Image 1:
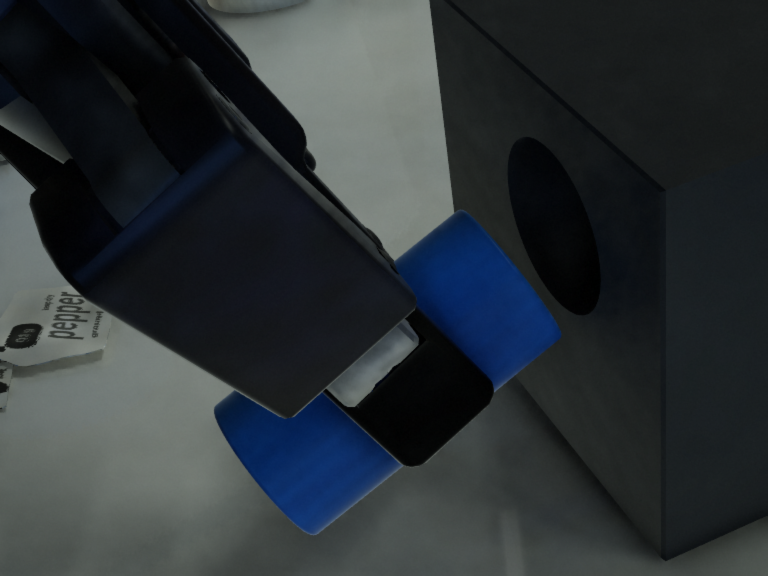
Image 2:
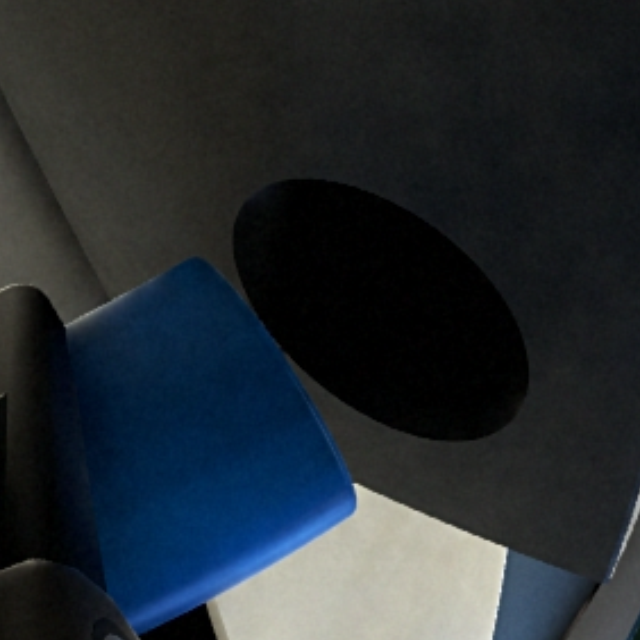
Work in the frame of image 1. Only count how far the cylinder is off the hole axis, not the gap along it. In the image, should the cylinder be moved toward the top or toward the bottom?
Top
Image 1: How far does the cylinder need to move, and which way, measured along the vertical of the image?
5.2 mm toward the top
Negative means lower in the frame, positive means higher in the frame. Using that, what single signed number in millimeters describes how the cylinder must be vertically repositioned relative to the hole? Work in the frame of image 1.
+5.2 mm
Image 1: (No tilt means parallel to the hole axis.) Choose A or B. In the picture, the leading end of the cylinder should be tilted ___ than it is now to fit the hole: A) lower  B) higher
A
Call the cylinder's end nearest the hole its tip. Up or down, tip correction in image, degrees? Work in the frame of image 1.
Down 18°
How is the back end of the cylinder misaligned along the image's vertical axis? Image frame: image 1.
Tilted down
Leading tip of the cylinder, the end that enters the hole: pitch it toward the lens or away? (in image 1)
Away
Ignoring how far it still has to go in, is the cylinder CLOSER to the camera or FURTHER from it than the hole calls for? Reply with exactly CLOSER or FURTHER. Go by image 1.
FURTHER
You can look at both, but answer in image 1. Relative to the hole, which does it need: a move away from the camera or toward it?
toward
